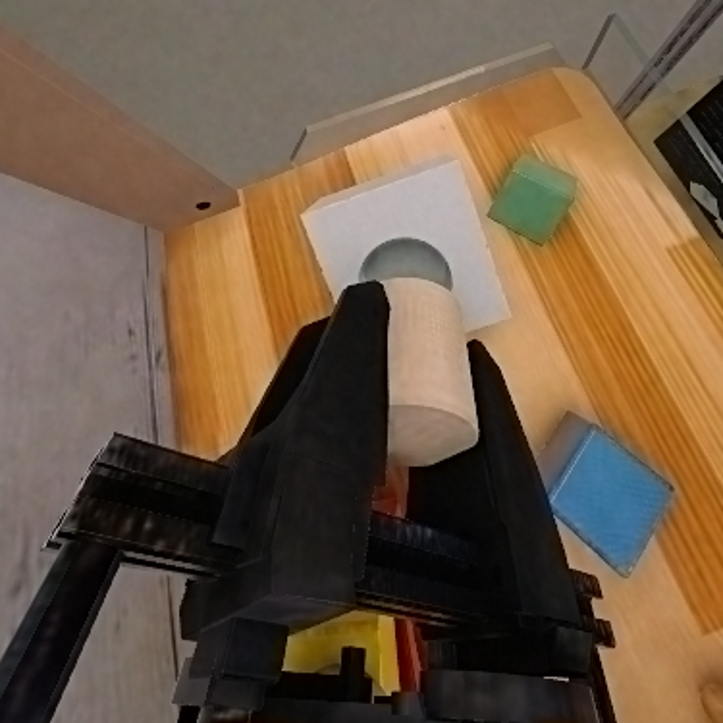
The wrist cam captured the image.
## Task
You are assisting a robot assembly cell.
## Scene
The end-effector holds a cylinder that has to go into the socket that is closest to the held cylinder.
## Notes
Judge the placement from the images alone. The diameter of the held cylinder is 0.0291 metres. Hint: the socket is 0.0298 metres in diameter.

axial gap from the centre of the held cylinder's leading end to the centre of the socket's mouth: 20.2 mm
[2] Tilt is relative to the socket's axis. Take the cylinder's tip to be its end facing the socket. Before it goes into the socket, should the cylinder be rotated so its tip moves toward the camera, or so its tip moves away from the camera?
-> It should be rotated so its tip moves away from the camera.
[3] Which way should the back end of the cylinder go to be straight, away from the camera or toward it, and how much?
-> Toward the camera, 28 degrees.
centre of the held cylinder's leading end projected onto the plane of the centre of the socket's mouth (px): (404, 284)
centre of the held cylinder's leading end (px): (406, 313)
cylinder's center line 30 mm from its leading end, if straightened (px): (409, 386)
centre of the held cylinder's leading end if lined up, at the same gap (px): (406, 312)
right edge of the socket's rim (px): (452, 281)
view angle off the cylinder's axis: 53°
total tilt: 28°
